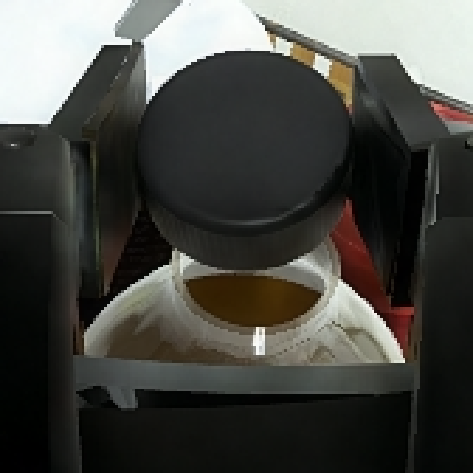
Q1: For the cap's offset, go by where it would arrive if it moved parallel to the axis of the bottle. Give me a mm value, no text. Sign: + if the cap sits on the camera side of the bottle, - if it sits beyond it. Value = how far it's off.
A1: -4
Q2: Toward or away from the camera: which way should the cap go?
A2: Toward the camera
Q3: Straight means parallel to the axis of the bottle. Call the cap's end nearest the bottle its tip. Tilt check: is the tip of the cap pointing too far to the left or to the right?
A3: right
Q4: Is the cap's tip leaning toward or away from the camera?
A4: It's leaning away from the camera.
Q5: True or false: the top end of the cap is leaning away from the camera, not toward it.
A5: False
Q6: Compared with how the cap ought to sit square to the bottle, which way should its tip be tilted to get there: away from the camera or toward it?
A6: Toward it
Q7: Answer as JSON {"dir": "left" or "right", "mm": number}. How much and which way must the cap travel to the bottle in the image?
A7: {"dir": "right", "mm": 3}
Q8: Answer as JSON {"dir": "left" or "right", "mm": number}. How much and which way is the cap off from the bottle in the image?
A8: {"dir": "left", "mm": 3}
